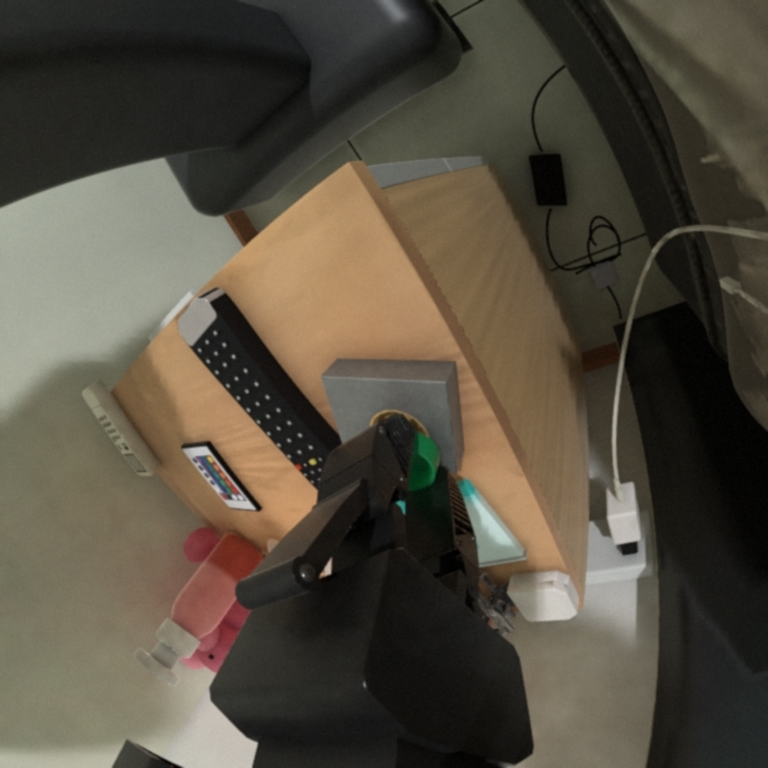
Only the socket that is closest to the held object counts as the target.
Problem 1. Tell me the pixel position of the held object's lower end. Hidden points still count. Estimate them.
[413, 451]

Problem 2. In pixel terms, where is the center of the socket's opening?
[399, 435]

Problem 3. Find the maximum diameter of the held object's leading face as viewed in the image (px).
56 px

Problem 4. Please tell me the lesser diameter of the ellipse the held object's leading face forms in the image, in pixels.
41 px

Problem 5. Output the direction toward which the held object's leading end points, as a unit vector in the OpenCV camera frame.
[0.28, -0.50, 0.82]

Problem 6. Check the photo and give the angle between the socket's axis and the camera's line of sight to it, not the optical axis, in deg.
46 deg

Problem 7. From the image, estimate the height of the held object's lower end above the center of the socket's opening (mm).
4.7 mm

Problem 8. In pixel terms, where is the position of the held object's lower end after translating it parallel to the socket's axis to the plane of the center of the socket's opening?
[415, 445]

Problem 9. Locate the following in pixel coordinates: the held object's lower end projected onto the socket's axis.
[396, 441]

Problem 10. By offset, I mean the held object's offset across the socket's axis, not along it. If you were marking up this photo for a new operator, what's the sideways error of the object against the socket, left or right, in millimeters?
Right, 10.8 mm

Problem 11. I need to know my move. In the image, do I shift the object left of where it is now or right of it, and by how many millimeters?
Left of it, 10.8 mm

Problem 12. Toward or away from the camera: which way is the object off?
Away from the camera

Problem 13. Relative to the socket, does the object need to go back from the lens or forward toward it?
Forward toward the lens, 1.2 mm.

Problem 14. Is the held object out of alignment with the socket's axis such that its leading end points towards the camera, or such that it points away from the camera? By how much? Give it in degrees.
Away, 5 deg

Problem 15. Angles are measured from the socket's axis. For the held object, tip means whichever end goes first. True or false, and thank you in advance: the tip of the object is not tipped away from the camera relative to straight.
False
